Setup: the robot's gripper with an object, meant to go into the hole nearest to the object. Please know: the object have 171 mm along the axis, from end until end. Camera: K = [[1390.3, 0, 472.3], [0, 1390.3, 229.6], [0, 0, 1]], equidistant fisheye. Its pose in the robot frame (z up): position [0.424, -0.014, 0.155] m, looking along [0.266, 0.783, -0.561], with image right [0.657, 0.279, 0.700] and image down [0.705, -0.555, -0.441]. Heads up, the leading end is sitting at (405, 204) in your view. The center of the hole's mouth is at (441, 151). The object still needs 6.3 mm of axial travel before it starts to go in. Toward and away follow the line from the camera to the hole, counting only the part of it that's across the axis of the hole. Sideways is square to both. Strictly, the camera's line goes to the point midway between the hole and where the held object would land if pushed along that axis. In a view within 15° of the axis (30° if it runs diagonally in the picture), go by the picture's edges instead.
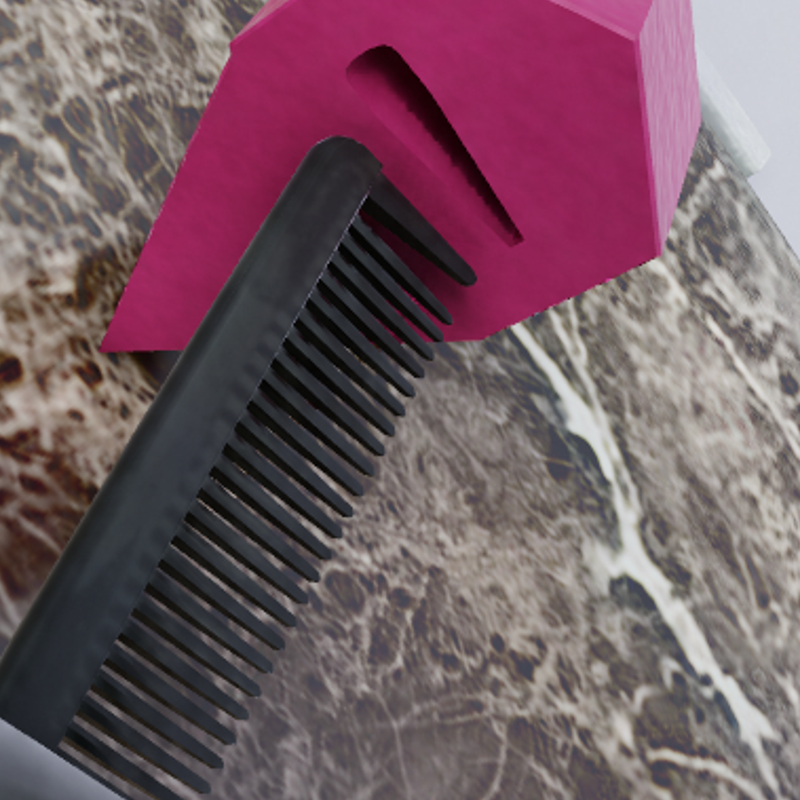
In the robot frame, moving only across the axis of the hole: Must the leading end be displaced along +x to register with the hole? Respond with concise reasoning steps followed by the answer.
Move right ≈ 0.5 mm, along [0.93, 0.00, 0.36]
Move to the far side ≈ -4.3 mm, along [0.36, 0.00, -0.93]
x: 0.5 × 0.93 + -4.3 × 0.36 = -1.1 mm
=> no

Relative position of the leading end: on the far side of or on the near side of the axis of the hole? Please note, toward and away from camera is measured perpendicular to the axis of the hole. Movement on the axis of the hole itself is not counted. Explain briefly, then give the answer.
Leading end at (405, 204), hole at (441, 151)
Gap along the axis ≈ 6.3 mm
Pushed straight in, it lands at (423, 174)
Its miss has a component of 29.7 px to the far side
Scale that way ≈ 6.97 px/mm
Offset = 29.7 / 6.97 = 4.3 mm
=> far side

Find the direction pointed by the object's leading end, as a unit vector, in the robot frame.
[-0.11, 0.97, 0.21]

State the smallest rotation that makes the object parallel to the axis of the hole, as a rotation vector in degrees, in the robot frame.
[-12, 0, -6]

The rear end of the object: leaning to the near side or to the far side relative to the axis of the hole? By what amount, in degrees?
far side, 13°

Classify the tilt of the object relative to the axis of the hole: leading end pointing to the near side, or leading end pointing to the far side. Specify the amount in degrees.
near side, 13°

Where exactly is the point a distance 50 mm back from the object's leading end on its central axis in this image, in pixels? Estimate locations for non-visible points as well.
(206, 578)

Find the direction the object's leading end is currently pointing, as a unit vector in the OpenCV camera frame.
[0.35, -0.71, 0.62]

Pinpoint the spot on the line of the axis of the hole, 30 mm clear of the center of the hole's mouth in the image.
(350, 309)

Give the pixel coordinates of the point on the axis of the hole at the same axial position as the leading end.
(424, 180)

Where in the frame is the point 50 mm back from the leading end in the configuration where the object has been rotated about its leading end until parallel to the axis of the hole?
(223, 518)
